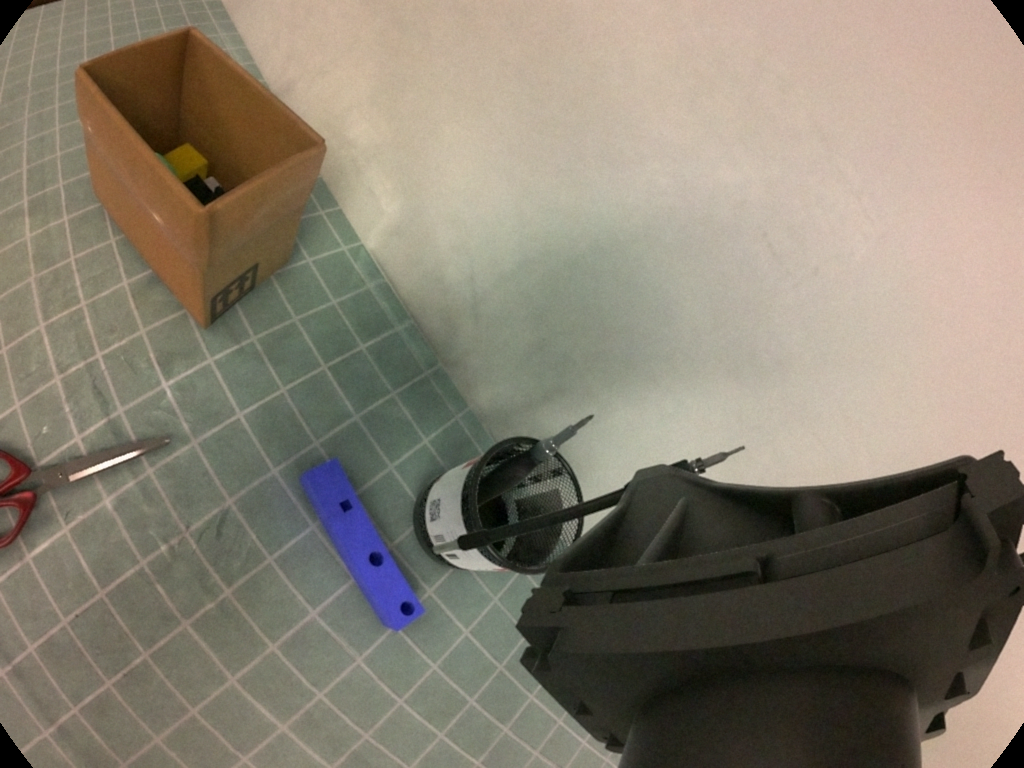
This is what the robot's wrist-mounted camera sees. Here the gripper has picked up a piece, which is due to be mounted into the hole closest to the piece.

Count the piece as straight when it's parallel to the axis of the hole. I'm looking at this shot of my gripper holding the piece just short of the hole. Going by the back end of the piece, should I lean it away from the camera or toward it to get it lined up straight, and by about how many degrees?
Toward the camera, 26.5°

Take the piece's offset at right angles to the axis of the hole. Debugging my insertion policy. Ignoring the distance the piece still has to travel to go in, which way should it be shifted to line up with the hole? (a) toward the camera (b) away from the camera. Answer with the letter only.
a

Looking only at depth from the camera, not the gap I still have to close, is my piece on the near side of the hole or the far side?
It's on the far side.

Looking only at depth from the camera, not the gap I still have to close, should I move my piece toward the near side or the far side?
Toward the near side.

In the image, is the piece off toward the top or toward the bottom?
Top

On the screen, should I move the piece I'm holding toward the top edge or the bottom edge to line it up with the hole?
bottom

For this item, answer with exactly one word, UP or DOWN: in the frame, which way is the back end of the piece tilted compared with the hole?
UP

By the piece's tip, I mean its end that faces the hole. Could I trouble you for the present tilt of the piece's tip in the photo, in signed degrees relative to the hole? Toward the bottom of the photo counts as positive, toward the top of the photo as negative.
+8.4°

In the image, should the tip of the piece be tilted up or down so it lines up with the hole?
up
